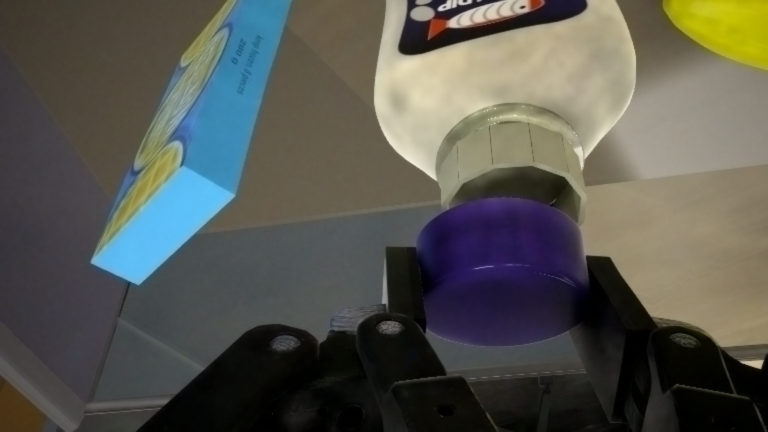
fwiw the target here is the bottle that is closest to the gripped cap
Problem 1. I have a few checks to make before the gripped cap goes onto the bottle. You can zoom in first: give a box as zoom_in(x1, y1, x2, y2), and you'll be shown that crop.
zoom_in(310, 90, 620, 400)
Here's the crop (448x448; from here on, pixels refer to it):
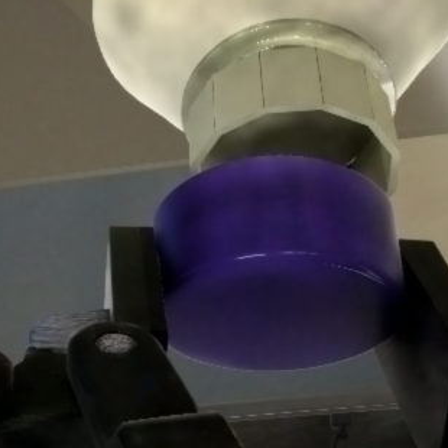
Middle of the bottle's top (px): (293, 179)
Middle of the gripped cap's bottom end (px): (268, 226)
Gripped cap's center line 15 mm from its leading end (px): (274, 306)
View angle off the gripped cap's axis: 59 degrees
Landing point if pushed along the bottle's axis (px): (264, 180)
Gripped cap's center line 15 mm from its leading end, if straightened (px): (274, 299)

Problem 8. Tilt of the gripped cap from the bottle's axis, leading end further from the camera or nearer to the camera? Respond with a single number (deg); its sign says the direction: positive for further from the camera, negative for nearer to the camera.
-8

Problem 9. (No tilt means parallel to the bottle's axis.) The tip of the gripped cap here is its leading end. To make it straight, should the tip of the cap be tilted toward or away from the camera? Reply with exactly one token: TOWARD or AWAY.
AWAY

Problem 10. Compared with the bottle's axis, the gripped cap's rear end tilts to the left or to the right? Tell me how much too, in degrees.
Left, 1 degree
